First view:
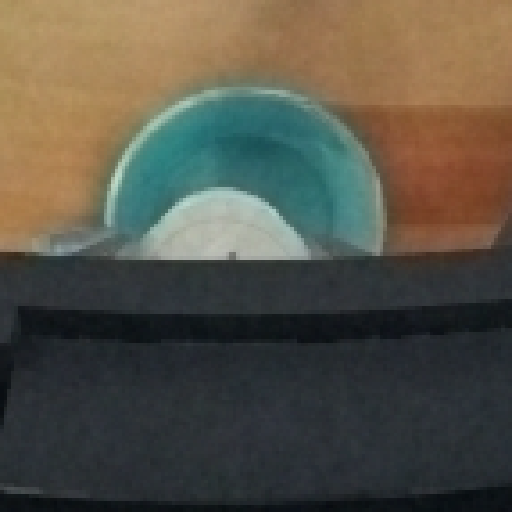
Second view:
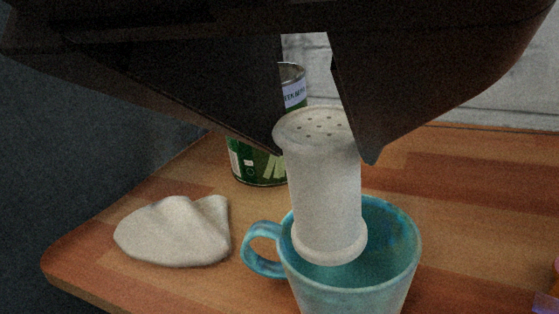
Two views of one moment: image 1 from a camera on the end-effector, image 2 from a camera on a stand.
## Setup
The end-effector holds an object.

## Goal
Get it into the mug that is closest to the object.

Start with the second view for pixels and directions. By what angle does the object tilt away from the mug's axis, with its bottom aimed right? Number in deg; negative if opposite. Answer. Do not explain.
+1
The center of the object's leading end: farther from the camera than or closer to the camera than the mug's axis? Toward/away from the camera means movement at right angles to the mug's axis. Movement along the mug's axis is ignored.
closer
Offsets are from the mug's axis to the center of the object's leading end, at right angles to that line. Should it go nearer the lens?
No
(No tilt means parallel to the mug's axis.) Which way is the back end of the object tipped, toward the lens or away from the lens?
Toward the lens
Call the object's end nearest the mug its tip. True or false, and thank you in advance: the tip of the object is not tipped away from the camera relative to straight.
False
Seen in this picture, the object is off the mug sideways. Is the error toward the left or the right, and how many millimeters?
Toward the left, 7 mm
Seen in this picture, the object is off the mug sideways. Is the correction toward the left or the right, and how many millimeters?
Toward the right, 7 mm
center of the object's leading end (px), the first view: (221, 257)
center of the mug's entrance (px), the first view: (245, 220)
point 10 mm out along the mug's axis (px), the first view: (246, 219)
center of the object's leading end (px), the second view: (329, 236)
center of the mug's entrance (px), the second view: (345, 232)
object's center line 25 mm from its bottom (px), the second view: (324, 188)
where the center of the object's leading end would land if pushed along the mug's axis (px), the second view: (329, 243)
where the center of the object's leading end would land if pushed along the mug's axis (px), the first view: (222, 257)
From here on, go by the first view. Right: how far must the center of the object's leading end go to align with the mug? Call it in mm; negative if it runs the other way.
+5
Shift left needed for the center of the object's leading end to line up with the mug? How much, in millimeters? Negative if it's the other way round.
-5
